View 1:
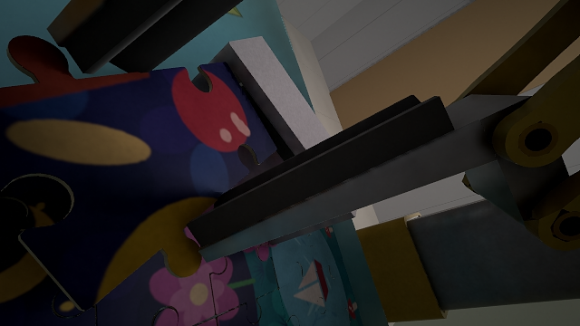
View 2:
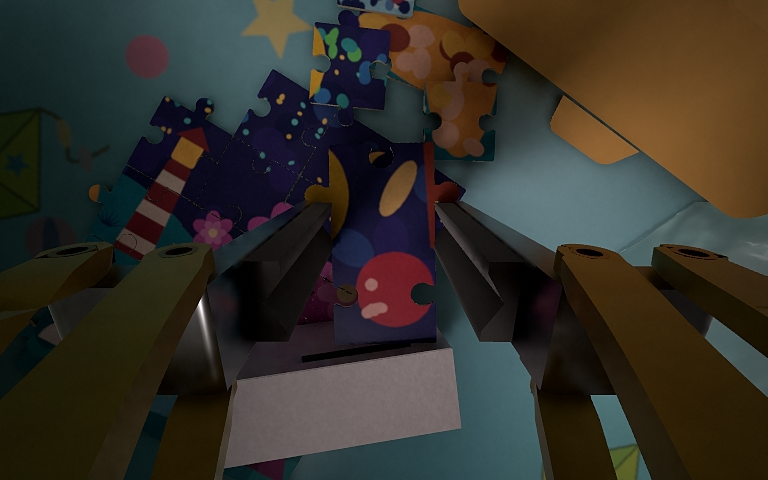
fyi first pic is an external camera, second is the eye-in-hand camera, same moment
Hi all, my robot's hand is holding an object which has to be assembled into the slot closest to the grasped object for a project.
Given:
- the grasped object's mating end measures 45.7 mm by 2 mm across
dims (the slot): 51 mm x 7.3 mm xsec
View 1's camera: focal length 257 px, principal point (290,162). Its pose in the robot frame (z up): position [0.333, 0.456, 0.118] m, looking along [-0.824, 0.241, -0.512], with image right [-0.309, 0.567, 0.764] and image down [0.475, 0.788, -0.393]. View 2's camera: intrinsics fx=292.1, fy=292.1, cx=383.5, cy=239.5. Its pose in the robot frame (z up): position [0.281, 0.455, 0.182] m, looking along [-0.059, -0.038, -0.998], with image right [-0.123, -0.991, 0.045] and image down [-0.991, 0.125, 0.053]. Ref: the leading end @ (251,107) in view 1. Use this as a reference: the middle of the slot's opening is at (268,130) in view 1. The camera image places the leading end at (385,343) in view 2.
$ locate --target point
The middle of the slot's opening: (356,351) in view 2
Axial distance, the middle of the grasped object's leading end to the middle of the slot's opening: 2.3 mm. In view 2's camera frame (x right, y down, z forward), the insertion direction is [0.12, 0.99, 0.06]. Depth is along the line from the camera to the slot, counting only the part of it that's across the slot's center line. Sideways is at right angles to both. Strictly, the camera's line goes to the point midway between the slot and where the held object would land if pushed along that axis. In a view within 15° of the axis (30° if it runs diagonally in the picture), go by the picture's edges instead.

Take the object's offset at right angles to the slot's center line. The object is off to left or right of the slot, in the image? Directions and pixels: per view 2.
Right
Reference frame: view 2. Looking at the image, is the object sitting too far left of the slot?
No
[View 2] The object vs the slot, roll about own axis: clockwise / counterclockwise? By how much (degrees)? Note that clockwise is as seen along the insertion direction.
clockwise, 4 degrees
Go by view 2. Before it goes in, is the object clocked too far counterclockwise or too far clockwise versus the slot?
clockwise
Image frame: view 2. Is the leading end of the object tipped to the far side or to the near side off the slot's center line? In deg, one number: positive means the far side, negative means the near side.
0
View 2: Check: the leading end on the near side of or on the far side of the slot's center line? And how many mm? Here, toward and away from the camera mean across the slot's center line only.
near side, 2 mm
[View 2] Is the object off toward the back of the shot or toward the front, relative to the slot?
Toward the front
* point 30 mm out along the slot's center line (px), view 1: (240,159)
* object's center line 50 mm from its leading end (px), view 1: (169,143)
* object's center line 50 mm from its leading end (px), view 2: (383,232)
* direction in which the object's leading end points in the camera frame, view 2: [0.02, 1.00, 0.04]
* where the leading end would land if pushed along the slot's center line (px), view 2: (386,348)
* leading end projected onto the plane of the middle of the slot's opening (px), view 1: (253,106)
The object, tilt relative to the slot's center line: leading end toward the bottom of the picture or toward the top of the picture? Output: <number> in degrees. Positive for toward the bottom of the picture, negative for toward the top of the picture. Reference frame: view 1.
6
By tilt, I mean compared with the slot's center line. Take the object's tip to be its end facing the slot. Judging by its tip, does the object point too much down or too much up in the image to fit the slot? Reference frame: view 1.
down
